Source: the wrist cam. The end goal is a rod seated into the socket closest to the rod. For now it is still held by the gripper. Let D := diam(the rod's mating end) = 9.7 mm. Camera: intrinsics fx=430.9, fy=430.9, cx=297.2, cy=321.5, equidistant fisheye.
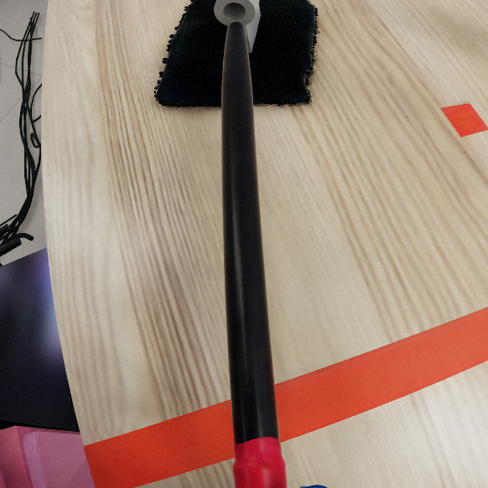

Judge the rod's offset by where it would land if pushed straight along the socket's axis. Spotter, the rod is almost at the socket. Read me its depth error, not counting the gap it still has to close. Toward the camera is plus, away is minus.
-2 mm
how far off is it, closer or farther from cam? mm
farther, 2 mm
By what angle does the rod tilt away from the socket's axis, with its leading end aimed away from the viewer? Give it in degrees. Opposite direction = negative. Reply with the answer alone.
6
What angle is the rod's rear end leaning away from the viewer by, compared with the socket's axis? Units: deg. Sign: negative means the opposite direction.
-6
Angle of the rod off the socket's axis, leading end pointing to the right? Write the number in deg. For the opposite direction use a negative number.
-9
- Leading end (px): [235, 25]
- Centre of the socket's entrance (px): [234, 11]
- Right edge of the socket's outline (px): [245, 14]
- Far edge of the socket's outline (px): [231, 19]
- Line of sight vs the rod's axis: 32 deg
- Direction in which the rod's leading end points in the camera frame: [-0.10, -0.94, 0.31]
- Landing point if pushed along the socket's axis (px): [238, 15]
